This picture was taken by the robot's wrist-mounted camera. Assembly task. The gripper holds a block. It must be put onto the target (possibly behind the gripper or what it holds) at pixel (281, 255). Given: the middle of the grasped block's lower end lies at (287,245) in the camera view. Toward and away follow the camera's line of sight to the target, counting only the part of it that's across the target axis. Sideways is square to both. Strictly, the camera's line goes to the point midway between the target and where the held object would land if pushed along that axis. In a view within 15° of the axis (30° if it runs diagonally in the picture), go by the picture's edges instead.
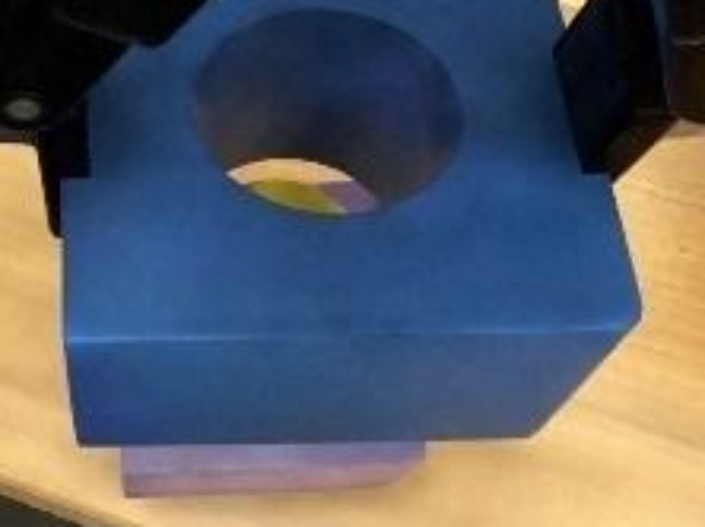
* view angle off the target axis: 24.4 deg
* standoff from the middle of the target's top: 0.039 m
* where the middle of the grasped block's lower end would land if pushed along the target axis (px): (259,317)
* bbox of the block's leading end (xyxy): [75, 76, 549, 449]
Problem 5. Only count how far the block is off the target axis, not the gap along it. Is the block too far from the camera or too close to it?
Too close to the camera, by 16 mm.
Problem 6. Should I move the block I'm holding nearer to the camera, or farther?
I should move it farther.
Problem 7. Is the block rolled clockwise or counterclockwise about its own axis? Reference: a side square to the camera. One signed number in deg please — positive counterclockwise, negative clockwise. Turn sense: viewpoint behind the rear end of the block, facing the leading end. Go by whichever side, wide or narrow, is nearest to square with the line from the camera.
17.8
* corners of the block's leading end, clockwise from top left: (76,87), (463,76), (549,440), (75,449)
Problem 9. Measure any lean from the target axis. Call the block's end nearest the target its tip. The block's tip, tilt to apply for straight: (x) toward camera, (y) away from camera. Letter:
y
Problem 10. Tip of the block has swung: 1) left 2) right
2
